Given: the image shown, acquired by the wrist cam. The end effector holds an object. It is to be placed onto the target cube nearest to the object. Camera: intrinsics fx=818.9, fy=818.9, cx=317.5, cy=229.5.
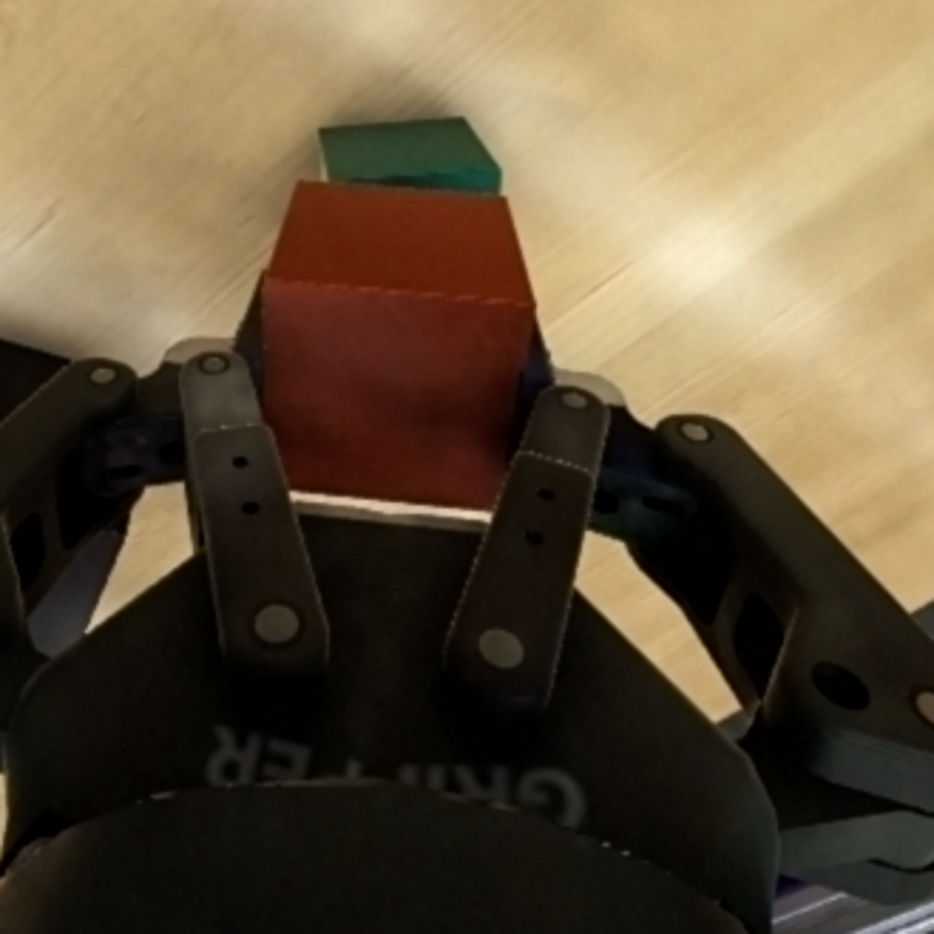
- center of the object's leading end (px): (392,279)
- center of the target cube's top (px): (416,254)
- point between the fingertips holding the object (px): (391,312)
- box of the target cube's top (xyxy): [327, 168, 503, 332]
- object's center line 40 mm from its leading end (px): (389,373)
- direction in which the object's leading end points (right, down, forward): [0.10, -0.42, 0.90]
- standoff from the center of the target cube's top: 0.0131 m
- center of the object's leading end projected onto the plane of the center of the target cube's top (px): (385,256)
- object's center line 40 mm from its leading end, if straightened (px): (420,373)

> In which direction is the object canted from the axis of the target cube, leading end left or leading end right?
right

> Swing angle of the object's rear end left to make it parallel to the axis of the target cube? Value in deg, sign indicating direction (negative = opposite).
-9

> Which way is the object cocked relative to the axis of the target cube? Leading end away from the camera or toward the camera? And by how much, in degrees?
away, 3°

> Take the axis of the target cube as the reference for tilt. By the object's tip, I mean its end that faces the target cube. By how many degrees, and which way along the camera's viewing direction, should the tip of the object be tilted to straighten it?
3° toward the camera

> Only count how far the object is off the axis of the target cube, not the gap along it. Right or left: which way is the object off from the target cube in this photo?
It's off to the left.

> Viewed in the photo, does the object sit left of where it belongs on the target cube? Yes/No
Yes

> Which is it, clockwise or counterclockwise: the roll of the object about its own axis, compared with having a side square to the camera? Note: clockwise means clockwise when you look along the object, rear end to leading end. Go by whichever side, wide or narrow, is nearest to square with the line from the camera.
clockwise

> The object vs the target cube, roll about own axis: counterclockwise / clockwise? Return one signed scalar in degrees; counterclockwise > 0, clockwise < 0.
-6

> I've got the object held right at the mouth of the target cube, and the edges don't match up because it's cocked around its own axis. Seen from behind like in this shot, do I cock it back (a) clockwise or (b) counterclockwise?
b
